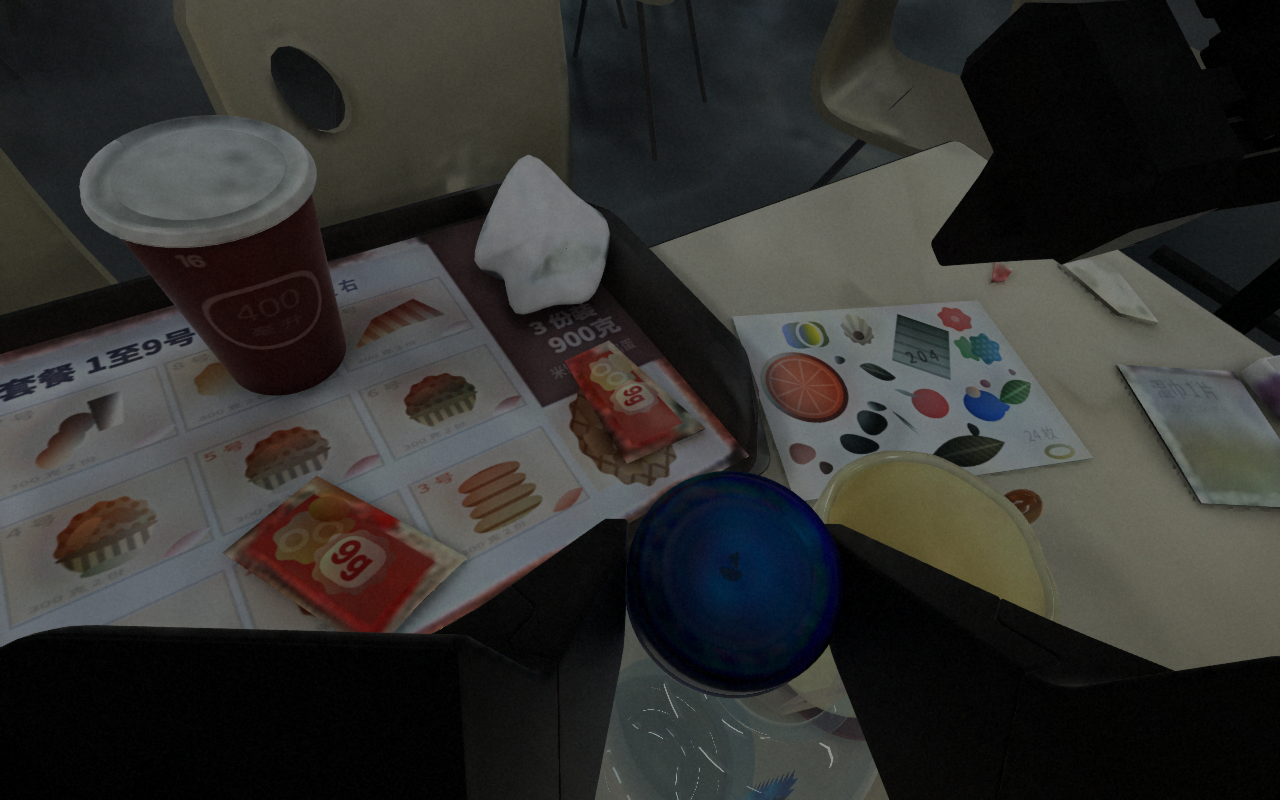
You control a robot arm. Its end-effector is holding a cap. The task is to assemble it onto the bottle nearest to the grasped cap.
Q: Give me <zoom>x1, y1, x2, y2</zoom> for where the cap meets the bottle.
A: <zoom>330, 190, 940, 800</zoom>
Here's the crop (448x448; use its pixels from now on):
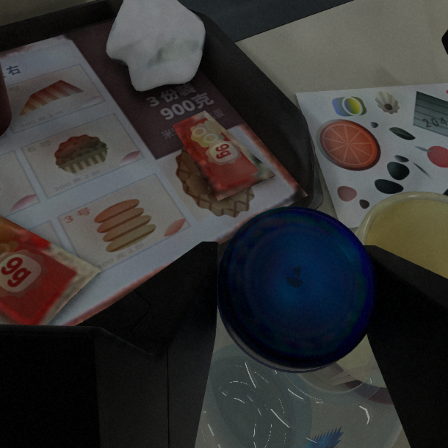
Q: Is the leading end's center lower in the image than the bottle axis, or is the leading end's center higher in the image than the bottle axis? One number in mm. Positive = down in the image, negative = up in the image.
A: -0.2
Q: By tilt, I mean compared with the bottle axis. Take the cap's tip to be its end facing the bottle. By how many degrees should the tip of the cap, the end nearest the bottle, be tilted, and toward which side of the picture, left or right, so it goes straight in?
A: 7° to the left
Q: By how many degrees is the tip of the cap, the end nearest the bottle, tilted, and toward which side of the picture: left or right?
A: 7° to the right
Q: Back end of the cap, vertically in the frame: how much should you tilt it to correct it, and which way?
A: 10°, up
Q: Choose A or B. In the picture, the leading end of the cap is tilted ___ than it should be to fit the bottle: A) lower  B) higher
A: B
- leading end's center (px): [288, 293]
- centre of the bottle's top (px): [347, 317]
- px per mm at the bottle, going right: 3.8
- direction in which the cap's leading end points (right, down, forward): [-0.01, 0.46, 0.89]
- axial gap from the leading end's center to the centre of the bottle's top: 14.2 mm
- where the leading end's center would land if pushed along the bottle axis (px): [275, 313]
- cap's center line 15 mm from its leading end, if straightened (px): [306, 267]
